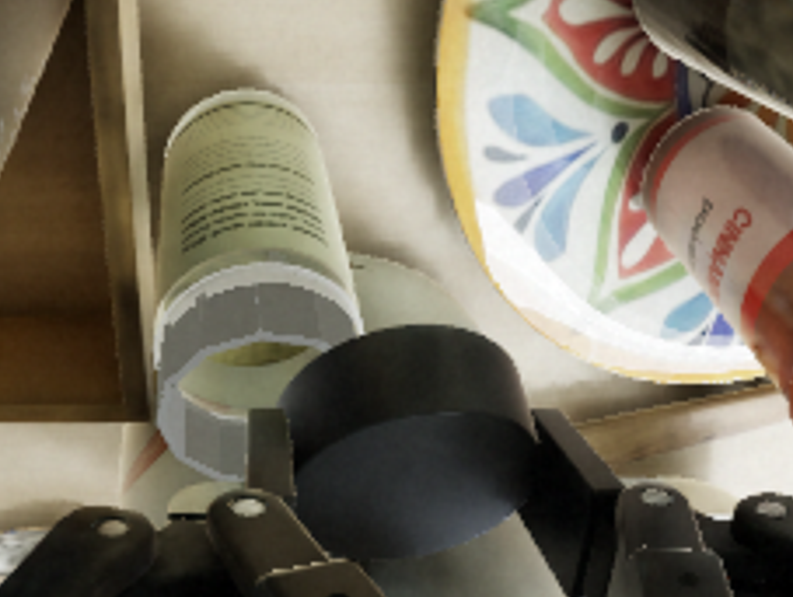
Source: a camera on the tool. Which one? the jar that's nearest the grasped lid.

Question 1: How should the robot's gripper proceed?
Tilt the grasped lid's tail end 6° towards the camera, pivoting on its leading end. Shift the grasped lid 26.1 mm left. Then slide it straight on.
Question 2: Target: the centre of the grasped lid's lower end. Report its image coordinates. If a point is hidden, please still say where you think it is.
(398, 412)
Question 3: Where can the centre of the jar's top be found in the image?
(266, 416)
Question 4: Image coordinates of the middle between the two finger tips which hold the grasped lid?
(400, 450)
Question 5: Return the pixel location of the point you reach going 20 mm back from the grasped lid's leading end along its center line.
(414, 496)
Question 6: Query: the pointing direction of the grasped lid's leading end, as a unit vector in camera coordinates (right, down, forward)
[-0.02, -0.68, 0.73]
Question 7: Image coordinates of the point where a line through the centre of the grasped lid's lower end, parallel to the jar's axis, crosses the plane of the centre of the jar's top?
(394, 395)
